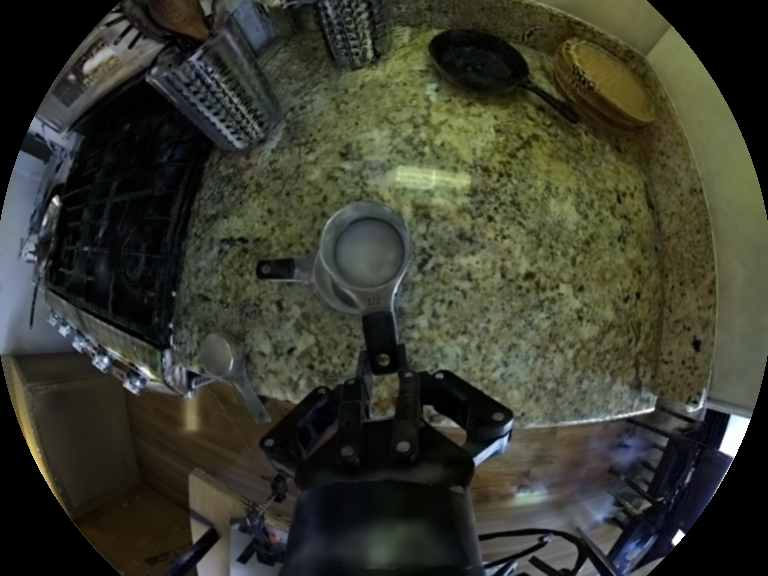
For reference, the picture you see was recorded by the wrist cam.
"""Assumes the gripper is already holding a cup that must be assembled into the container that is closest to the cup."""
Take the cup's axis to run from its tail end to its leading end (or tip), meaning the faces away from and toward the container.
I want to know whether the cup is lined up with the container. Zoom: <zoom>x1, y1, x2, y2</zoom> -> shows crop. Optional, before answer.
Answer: <zoom>290, 140, 520, 370</zoom>
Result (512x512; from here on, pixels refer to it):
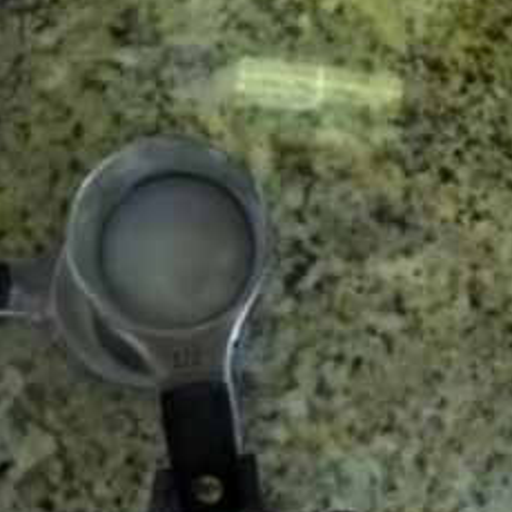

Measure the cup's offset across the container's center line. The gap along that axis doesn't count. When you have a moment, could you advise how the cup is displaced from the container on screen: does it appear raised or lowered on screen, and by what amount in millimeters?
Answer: Raised, 12.7 mm

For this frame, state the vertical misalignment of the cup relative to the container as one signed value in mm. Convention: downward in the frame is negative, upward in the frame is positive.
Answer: +12.7 mm

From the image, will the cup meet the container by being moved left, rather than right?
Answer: Yes

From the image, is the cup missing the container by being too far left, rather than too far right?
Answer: No

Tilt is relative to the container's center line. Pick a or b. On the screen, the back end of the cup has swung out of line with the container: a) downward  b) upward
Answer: a

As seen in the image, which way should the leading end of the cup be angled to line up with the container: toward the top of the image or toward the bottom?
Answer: bottom

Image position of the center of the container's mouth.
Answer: (150, 285)

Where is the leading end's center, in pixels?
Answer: (175, 249)

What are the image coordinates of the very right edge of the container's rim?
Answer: (253, 284)

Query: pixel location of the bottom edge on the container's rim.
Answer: (150, 388)

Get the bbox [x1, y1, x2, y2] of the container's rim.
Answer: [54, 188, 252, 387]

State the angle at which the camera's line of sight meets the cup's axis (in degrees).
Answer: 10

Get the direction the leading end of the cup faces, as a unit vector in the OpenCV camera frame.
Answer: [0.04, 0.02, 1.00]

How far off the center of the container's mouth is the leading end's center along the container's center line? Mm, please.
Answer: Hard to tell from nearly end-on: about 0 to 19 mm. A side view would help.

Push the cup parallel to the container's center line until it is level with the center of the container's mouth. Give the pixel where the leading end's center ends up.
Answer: (178, 255)
